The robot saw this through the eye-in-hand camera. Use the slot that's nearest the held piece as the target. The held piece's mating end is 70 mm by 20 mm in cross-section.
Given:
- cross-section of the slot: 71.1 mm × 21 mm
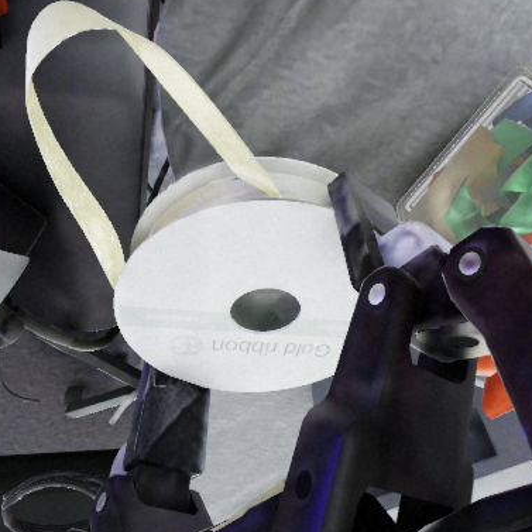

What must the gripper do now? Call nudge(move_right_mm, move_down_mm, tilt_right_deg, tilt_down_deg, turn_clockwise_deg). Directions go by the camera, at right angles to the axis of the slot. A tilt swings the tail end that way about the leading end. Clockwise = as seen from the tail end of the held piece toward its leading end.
nudge(1.5, 2.3, 0, 0, 0)

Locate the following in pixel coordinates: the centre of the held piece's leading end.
[322, 352]

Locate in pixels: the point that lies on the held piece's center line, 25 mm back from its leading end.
[289, 314]

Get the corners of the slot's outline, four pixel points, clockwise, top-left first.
[342, 457], [477, 406], [497, 455], [349, 508]

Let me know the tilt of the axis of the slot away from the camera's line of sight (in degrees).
26

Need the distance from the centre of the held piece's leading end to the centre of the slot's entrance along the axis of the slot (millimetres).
91.3

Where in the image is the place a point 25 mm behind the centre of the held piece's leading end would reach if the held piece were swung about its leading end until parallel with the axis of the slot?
[289, 314]

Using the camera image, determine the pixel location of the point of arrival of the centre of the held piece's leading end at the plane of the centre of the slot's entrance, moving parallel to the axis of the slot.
[410, 451]
